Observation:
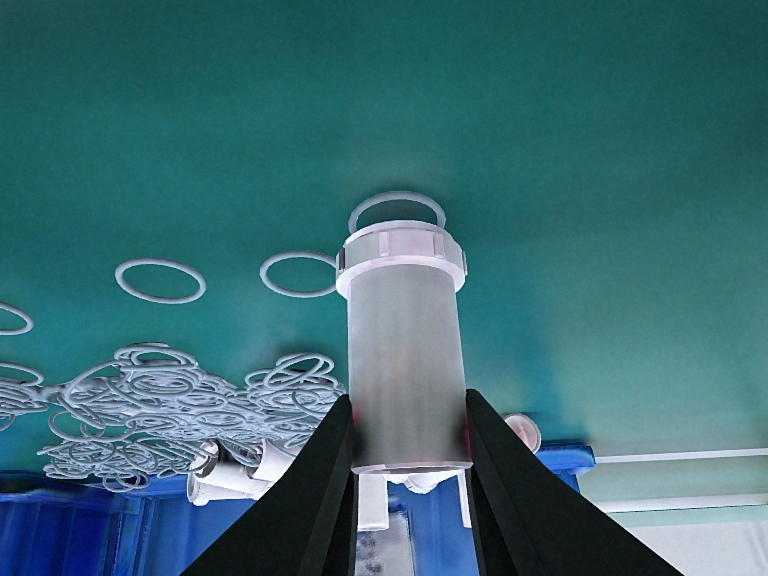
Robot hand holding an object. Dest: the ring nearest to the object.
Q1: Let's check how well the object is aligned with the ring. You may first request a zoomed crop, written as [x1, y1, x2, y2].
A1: [160, 80, 570, 490]
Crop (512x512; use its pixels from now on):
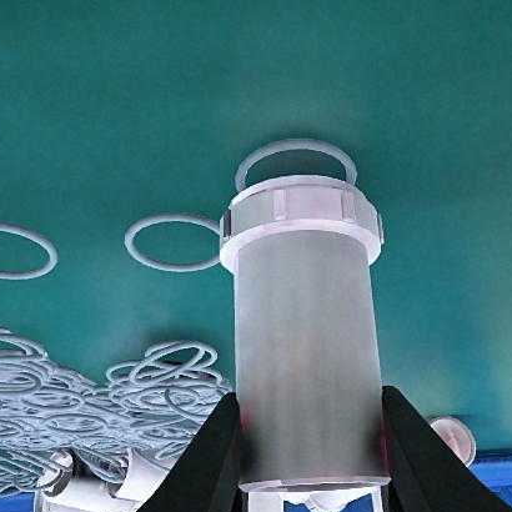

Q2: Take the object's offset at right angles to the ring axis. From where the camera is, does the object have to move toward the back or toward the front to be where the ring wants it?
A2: back

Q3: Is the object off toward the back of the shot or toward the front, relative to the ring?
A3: Toward the front

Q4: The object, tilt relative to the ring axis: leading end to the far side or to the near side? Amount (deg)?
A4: Near side, 7 degrees

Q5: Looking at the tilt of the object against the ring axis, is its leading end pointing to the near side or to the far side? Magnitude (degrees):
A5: Near side, 7 degrees

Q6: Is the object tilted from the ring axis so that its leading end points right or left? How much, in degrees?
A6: 0 degrees

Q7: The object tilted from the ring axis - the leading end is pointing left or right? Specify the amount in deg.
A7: 0 degrees
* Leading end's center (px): (297, 208)
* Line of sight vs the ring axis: 53 degrees
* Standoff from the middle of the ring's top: 7 mm
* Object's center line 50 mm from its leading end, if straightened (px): (316, 480)
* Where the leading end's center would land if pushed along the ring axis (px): (295, 178)
